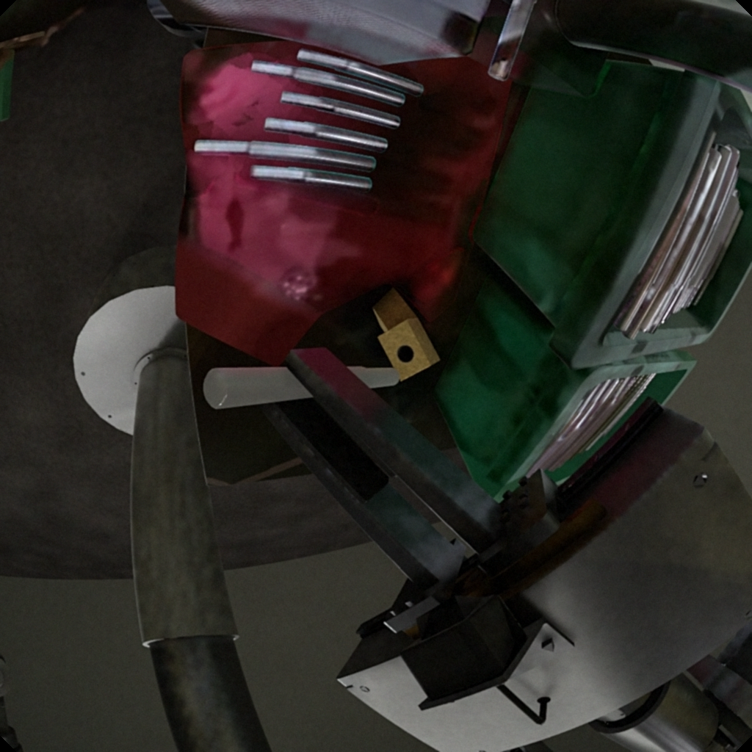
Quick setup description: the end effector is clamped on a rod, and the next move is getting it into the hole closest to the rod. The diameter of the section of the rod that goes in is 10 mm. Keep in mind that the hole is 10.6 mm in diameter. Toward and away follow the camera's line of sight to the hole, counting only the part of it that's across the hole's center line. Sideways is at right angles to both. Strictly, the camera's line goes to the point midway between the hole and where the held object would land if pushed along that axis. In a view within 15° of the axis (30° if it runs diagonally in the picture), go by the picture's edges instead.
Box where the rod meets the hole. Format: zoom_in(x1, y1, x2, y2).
zoom_in(350, 330, 450, 430)
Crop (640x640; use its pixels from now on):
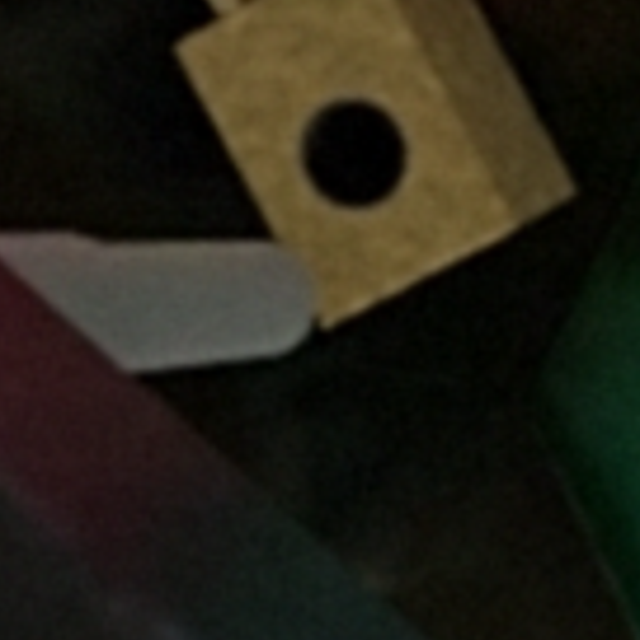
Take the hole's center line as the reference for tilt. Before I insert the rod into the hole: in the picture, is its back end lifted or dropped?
Lifted
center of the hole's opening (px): (353, 154)
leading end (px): (269, 298)
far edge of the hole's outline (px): (308, 174)
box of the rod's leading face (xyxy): [219, 243, 320, 353]
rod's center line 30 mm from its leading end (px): (112, 309)
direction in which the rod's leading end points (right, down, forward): [0.44, -0.03, 0.90]
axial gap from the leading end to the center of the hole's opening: 25.9 mm
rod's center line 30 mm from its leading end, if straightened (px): (121, 371)
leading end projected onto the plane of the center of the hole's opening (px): (368, 249)
